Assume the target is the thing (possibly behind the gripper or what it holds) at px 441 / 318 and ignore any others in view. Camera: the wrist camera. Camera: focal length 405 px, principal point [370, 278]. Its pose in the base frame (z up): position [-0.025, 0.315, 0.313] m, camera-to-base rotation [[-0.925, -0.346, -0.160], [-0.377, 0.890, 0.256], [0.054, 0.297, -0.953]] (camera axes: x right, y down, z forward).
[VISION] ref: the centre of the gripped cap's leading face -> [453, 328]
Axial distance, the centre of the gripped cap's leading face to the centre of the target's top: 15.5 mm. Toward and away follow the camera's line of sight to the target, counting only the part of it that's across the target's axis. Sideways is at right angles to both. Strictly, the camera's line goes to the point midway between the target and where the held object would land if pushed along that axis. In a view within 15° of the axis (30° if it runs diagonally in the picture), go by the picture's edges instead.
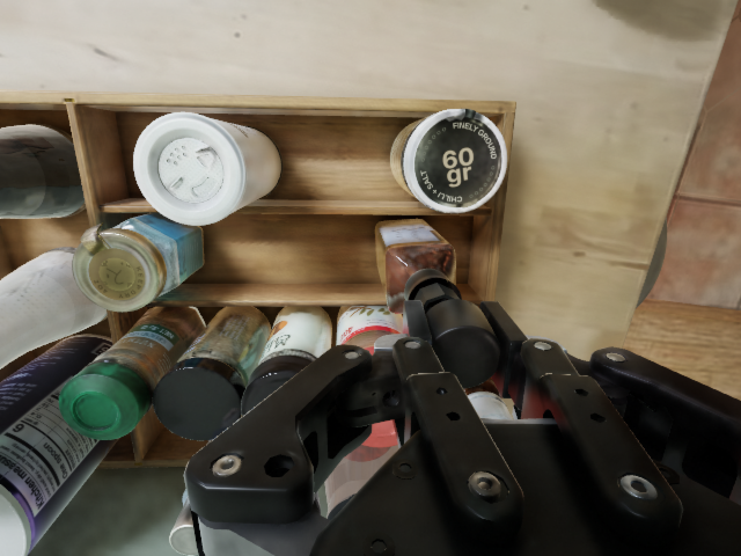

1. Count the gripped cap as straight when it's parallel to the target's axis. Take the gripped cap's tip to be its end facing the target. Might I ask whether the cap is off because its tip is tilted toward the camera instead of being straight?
Yes
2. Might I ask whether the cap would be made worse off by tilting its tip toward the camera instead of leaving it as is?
Yes
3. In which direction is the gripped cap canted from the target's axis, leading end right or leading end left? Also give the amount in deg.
7 deg right
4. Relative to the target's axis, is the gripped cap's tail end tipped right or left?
left
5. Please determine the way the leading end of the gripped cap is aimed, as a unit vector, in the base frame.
[0.00, -0.15, -0.99]
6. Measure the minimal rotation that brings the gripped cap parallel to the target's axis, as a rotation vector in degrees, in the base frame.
[9, 0, 0]
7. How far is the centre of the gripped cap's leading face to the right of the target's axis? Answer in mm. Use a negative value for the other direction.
1.9
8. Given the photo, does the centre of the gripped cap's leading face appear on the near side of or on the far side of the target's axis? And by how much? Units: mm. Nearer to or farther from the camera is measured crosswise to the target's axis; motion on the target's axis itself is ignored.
1.5 mm to the near side
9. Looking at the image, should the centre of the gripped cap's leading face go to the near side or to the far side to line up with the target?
far side
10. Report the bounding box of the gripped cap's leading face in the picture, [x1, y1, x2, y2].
[420, 299, 486, 355]
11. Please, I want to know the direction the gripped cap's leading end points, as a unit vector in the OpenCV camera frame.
[0.00, -0.43, 0.90]
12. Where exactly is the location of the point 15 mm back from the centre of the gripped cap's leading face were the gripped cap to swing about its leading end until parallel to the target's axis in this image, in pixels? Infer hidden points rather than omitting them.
[463, 345]
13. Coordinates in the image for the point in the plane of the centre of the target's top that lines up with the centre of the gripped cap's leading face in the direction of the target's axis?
[444, 313]
